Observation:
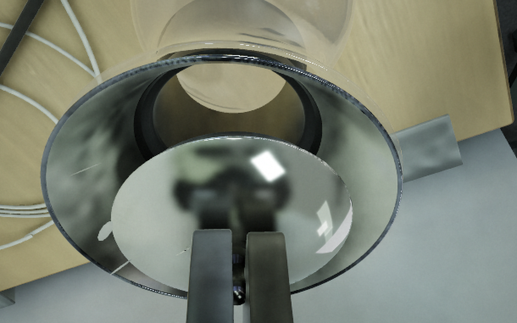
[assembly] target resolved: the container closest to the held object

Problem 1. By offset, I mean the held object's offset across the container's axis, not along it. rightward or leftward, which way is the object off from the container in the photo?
rightward
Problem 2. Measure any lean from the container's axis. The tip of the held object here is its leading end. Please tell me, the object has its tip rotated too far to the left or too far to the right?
Too far to the left.
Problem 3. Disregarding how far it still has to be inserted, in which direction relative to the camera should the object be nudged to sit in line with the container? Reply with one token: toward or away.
away
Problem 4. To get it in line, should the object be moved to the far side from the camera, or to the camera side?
To the far side from the camera, 4 mm.
